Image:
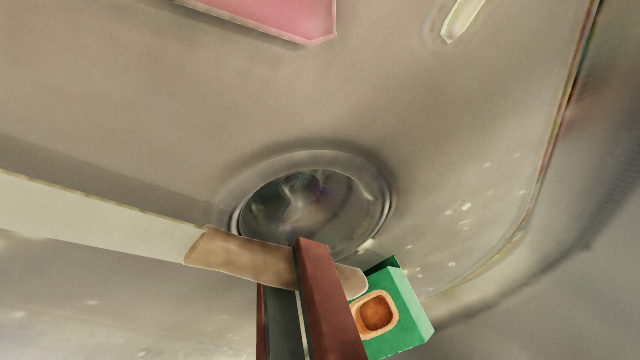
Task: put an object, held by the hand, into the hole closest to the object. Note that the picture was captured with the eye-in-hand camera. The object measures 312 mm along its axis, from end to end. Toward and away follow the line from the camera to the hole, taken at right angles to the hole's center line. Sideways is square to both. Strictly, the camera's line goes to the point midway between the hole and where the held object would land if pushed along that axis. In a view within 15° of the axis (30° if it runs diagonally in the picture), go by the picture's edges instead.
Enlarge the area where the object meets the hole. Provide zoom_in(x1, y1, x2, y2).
zoom_in(250, 180, 430, 360)
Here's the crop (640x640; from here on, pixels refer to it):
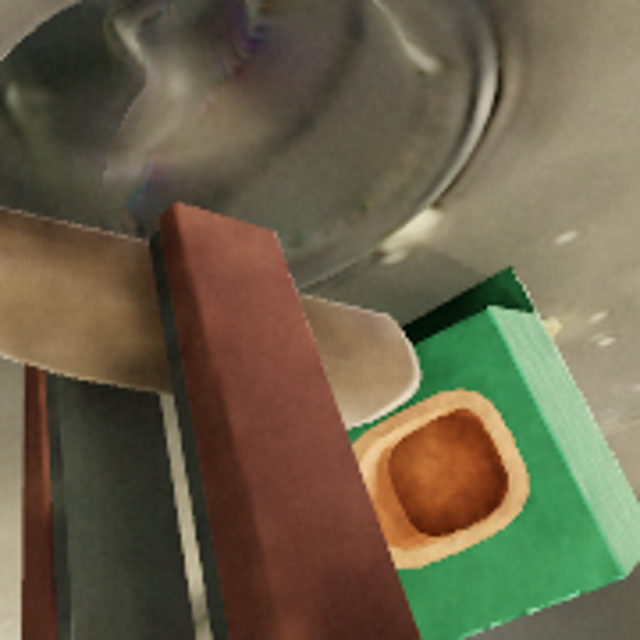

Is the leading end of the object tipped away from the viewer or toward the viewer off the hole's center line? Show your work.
Leading end at (383,381)
50 mm back along its center line: (181,328)
If it were straight, that would be at (245,387)
The difference has a component of 66.1 px away from the viewer
At about 5.72 px/mm, that's 66.1 / 5.72 = 11.6 mm
Its back end leans asin(11.6 / 50) = 13° that way, so its leading end points toward the viewer
=> toward

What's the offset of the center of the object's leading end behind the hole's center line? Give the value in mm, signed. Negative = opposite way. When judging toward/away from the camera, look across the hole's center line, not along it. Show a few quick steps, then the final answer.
Leading end at (383,381), hole at (430,477)
Gap along the axis ≈ 7.9 mm
Pushed straight in, it lands at (399,380)
Its miss has a component of 8.6 px away from the viewer
Scale that way ≈ 4.9 px/mm
Offset = 8.6 / 4.9 = 1.8 mm
=> +1.8
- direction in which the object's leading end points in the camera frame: [0.72, 0.42, 0.55]
